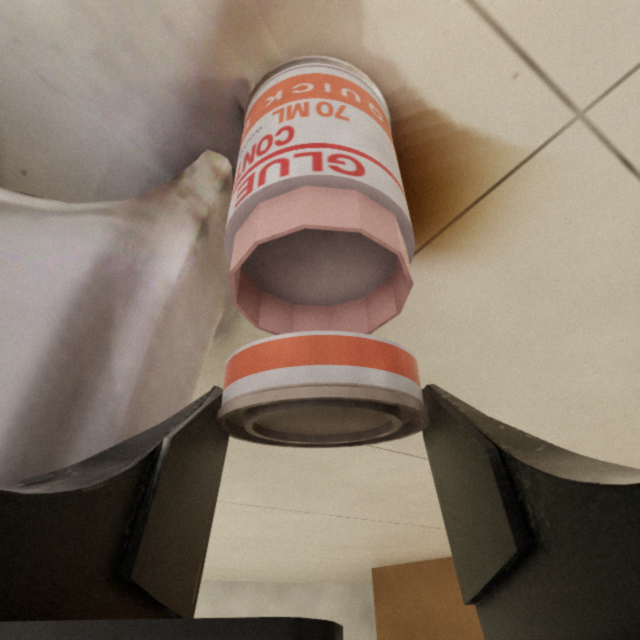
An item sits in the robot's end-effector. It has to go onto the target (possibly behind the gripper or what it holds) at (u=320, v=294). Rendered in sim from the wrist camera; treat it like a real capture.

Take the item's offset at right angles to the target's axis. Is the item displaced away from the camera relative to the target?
Yes
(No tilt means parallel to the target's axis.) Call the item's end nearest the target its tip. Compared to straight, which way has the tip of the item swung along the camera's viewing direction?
Toward the camera
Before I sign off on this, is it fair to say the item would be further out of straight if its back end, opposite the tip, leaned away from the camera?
Yes
